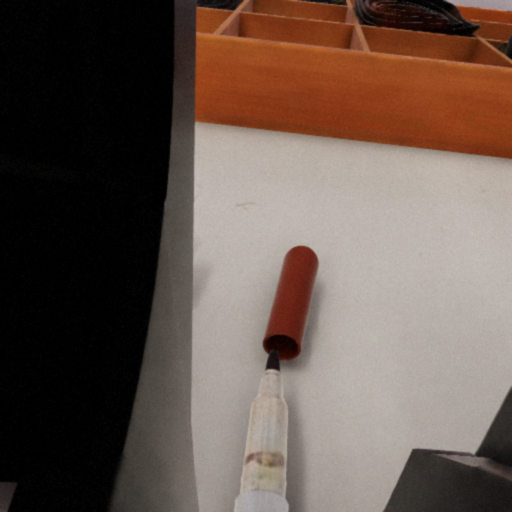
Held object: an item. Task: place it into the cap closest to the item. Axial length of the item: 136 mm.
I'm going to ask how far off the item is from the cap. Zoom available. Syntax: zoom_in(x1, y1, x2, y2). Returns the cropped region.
zoom_in(180, 252, 440, 512)
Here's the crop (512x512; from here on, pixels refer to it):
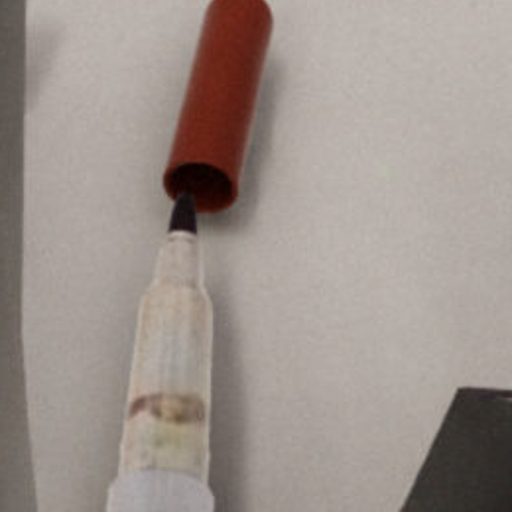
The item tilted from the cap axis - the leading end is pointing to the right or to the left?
Left
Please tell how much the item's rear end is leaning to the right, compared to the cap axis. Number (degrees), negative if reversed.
+7
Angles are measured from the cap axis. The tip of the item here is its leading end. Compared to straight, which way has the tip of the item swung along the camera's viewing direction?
Toward the camera
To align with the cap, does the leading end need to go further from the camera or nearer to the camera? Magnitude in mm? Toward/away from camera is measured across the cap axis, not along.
11.3 mm further
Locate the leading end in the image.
(185, 194)
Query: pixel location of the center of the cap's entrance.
(199, 187)
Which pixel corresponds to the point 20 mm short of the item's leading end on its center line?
(173, 338)
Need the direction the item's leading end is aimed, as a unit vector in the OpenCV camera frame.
[0.09, -0.63, 0.77]
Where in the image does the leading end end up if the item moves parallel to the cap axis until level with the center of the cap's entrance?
(202, 128)
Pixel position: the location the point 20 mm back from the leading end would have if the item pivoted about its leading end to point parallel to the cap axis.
(152, 329)
